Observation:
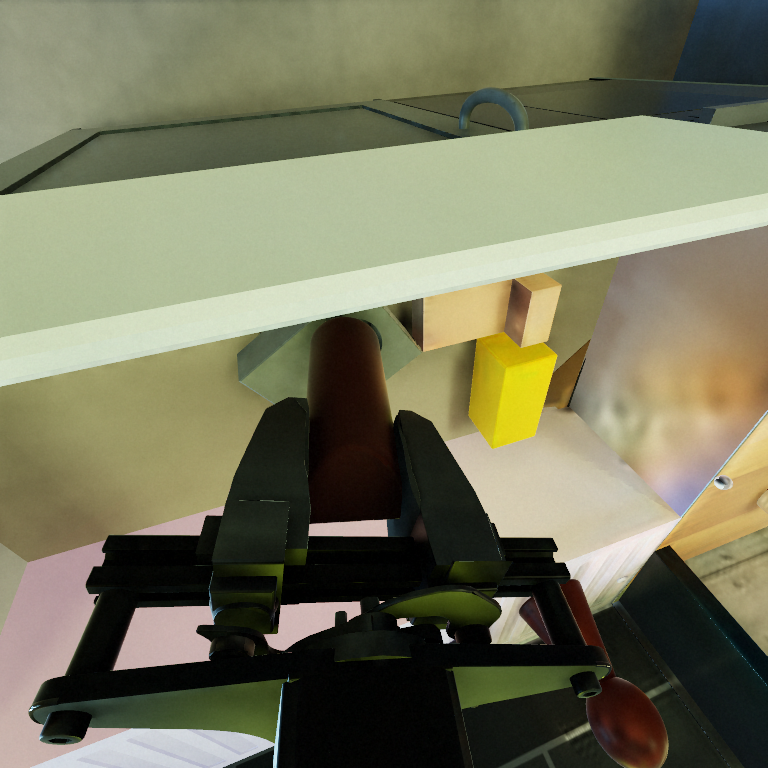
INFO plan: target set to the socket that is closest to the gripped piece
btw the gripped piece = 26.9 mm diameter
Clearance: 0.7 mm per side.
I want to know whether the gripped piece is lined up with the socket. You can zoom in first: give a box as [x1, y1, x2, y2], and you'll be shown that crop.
[270, 160, 670, 560]
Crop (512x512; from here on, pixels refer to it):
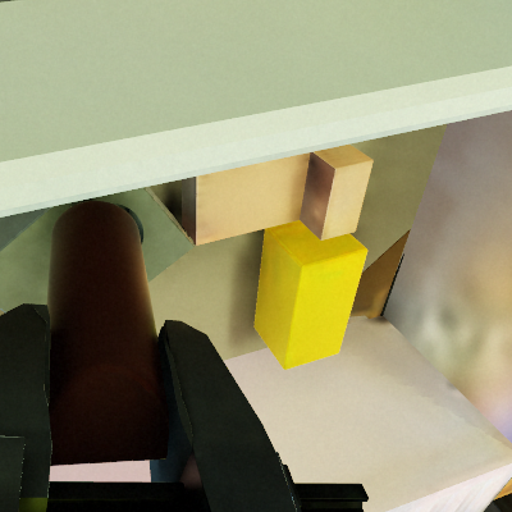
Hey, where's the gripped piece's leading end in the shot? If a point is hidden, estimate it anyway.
[95, 238]
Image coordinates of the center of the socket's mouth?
[102, 241]
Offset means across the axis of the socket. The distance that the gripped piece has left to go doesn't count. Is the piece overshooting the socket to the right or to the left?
left
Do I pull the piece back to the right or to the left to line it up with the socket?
right
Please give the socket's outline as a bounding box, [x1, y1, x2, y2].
[58, 202, 143, 276]
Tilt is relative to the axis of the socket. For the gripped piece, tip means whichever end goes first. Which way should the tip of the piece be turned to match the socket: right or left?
Left
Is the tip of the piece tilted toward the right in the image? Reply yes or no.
yes
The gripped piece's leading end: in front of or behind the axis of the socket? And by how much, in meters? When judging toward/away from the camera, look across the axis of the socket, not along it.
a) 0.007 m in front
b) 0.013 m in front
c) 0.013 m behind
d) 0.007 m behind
a
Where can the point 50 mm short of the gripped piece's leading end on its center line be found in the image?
[102, 360]
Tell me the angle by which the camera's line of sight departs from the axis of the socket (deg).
36°
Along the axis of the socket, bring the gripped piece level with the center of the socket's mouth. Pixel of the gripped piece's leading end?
[91, 227]
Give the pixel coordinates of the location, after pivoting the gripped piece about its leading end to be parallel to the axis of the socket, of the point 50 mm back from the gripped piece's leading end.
[146, 352]
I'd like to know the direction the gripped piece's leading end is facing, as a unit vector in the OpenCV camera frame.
[-0.11, -0.64, 0.76]
